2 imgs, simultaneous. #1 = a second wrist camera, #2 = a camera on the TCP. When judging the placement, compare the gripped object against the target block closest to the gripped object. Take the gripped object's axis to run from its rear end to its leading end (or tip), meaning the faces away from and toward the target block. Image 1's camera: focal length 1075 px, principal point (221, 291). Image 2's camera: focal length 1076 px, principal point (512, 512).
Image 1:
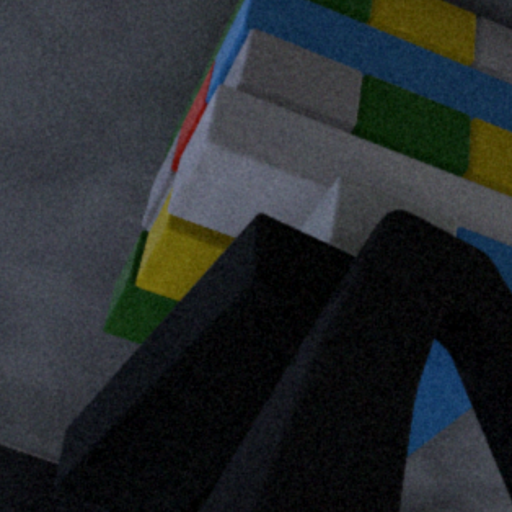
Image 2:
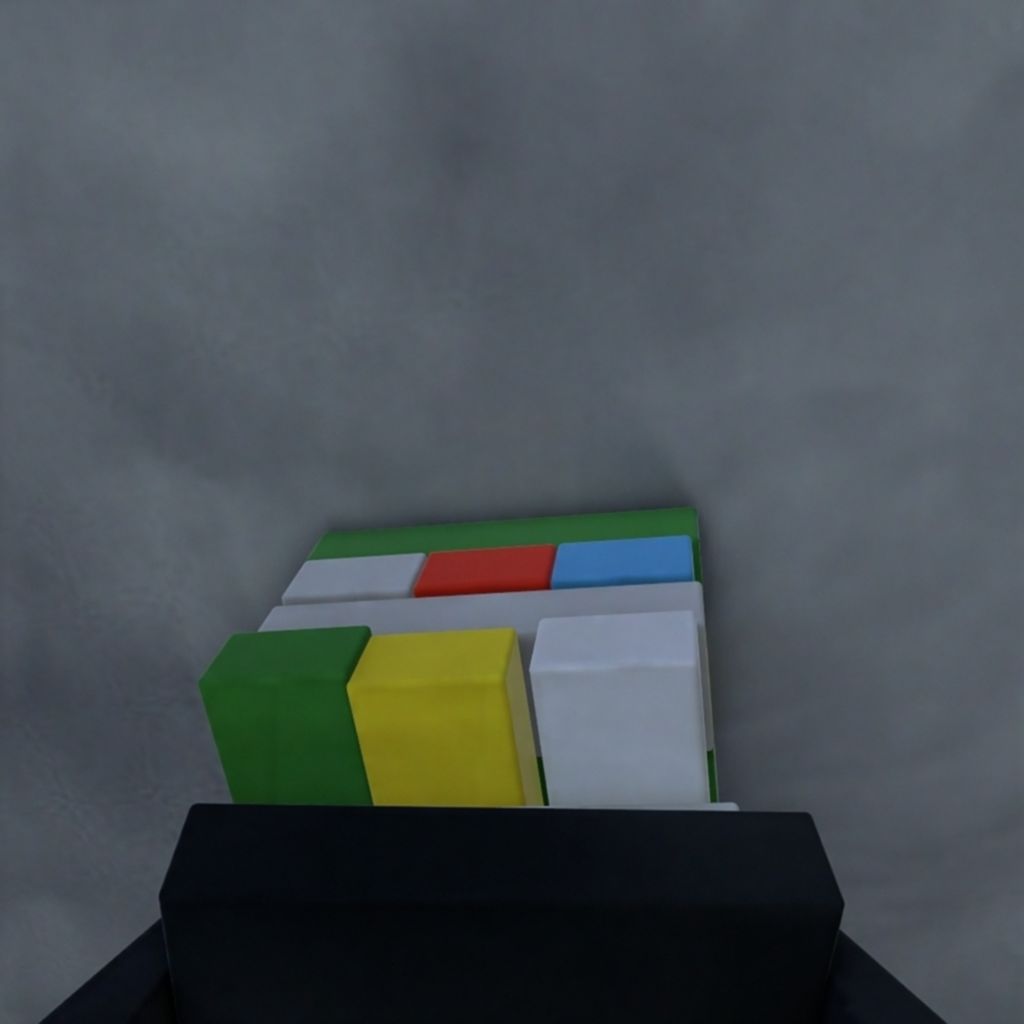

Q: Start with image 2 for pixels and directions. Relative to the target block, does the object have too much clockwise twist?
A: Yes.
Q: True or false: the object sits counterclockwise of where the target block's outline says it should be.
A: False.
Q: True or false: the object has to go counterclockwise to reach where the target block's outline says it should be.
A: True.
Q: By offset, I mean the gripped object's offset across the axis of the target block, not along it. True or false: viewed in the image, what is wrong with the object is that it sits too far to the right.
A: True
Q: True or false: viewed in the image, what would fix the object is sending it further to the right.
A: False
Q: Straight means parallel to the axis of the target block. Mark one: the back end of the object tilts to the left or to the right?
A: right
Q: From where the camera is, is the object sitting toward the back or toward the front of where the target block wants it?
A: front
